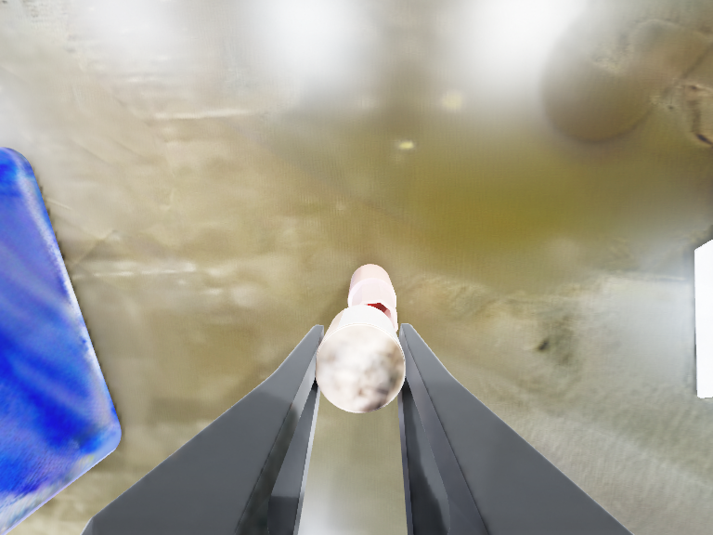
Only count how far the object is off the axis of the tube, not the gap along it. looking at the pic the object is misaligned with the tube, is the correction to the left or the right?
to the right
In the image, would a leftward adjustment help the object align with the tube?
No
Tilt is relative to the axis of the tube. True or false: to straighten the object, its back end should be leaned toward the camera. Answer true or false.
false
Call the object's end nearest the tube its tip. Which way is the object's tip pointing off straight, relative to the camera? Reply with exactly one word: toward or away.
away
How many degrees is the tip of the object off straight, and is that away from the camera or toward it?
8°, away from the camera
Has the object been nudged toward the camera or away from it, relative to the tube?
Away from it
